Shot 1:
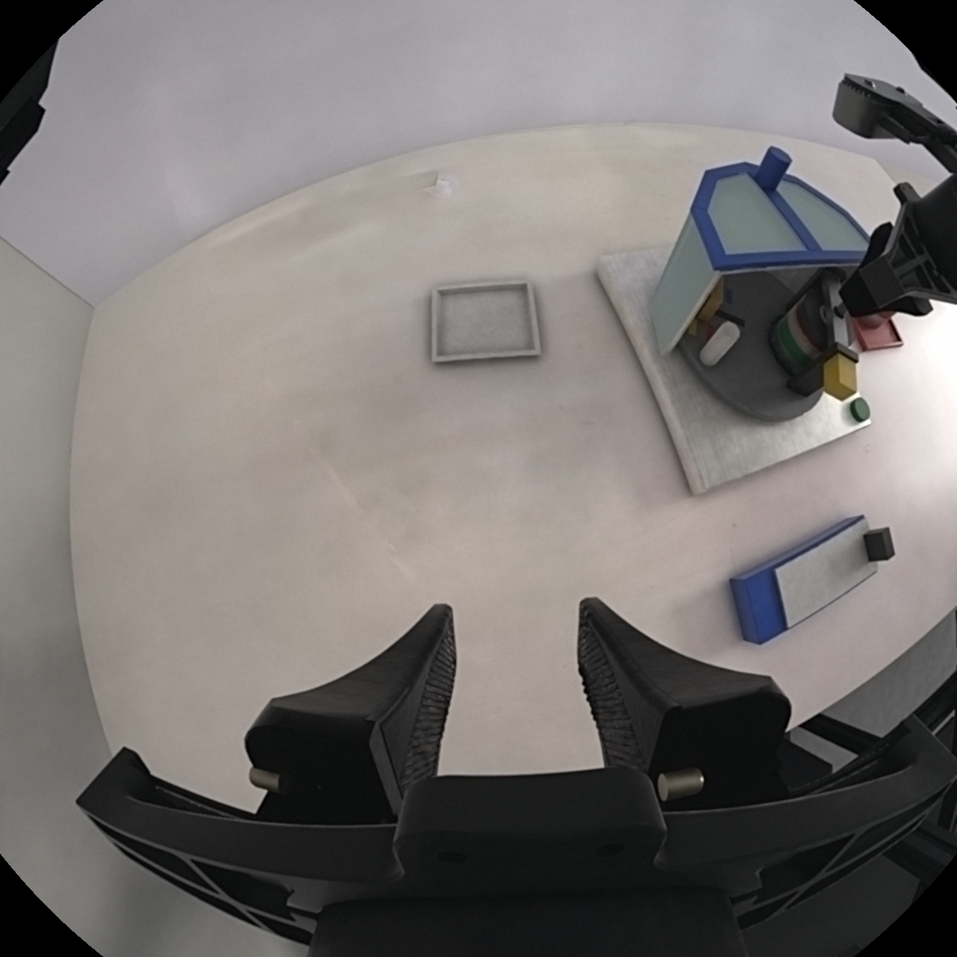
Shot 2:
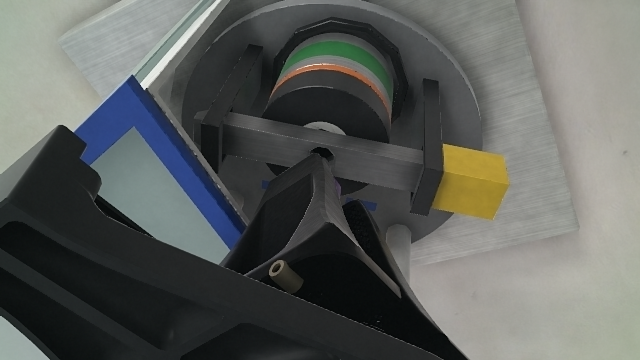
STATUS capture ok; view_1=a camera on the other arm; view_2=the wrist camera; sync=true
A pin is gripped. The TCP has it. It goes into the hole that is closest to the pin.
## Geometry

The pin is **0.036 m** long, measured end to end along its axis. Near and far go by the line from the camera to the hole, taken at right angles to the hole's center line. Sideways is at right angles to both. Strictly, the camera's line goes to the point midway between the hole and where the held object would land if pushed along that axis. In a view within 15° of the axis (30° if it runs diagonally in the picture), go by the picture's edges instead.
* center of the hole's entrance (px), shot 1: (838, 312)
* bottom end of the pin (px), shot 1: (840, 311)
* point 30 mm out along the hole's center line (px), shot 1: (861, 291)
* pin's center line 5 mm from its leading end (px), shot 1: (844, 307)
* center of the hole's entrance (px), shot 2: (320, 159)
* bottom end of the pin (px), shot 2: (320, 162)
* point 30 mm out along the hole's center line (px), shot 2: (307, 211)
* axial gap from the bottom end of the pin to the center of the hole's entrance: 2.3 mm
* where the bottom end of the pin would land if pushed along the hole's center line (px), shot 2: (321, 158)
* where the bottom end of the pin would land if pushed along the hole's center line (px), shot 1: (838, 312)

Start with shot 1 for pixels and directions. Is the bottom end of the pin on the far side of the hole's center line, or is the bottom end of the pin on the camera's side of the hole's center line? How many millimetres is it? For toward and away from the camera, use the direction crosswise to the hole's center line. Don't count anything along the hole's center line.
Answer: 0.0 mm
